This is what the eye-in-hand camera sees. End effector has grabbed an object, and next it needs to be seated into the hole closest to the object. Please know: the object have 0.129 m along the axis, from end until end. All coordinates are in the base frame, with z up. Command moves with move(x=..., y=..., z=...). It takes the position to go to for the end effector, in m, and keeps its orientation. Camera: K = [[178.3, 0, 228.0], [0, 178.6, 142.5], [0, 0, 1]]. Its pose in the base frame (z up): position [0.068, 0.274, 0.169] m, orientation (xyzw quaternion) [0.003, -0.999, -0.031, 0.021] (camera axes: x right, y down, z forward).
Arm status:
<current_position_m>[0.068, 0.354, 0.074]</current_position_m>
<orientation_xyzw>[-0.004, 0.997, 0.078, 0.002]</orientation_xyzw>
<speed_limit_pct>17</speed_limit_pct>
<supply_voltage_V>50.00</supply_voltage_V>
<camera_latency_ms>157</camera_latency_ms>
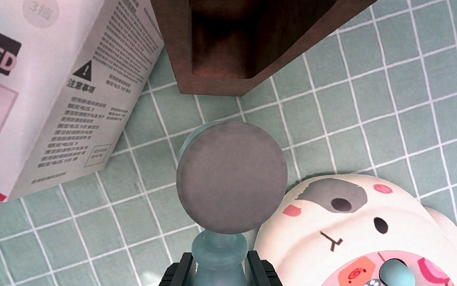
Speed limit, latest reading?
17%
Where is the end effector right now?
[0.068, 0.354, 0.074]
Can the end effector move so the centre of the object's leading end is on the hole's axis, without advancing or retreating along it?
move(x=0.061, y=0.354, z=0.079)
